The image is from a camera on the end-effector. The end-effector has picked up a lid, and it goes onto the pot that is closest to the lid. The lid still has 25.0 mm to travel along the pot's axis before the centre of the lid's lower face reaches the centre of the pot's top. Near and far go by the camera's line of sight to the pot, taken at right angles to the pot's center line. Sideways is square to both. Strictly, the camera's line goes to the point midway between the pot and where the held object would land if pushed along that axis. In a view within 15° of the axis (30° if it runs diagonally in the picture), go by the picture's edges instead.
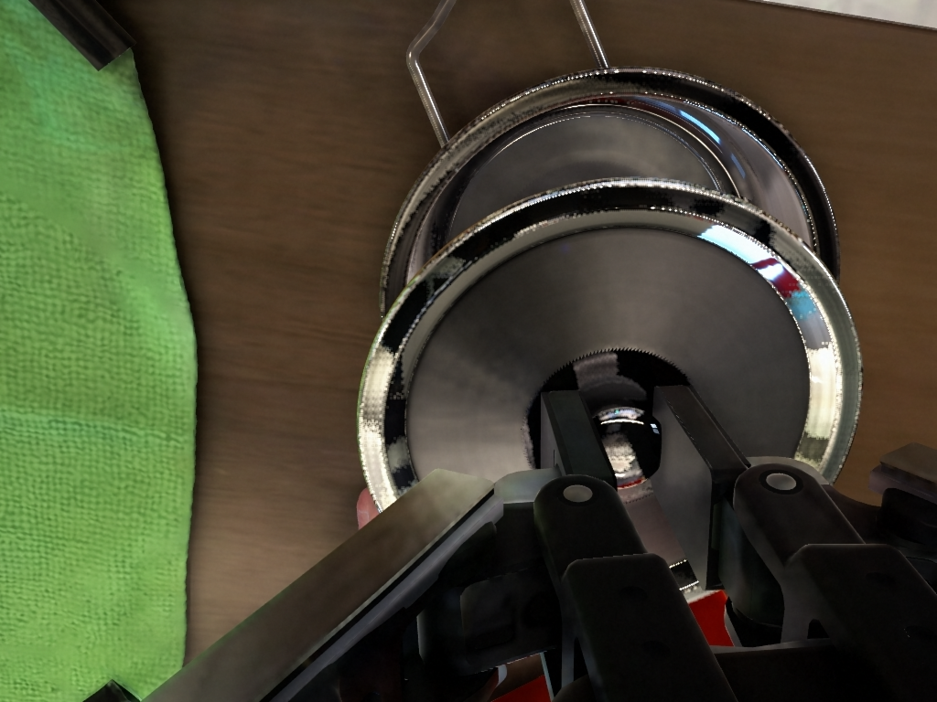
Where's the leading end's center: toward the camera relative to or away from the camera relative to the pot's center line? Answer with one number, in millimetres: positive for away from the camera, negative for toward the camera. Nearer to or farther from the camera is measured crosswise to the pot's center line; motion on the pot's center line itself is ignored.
10.7
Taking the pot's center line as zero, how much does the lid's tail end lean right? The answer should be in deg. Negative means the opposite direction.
1
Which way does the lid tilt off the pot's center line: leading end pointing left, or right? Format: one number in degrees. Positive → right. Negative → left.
-1
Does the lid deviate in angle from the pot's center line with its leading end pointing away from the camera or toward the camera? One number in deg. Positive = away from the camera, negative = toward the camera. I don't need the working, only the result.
0
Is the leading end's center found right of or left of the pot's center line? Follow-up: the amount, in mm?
9.4 mm left
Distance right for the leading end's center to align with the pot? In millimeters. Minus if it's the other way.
9.4
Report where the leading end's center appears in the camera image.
[608, 419]
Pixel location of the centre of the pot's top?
[611, 306]
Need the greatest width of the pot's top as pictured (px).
472
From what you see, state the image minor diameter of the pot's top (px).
417
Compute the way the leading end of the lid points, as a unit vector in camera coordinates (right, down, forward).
[-0.06, -0.43, 0.90]
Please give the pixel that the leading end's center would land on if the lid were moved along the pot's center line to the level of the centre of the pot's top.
[587, 362]
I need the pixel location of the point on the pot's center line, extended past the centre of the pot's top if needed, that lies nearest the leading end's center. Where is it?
[635, 358]
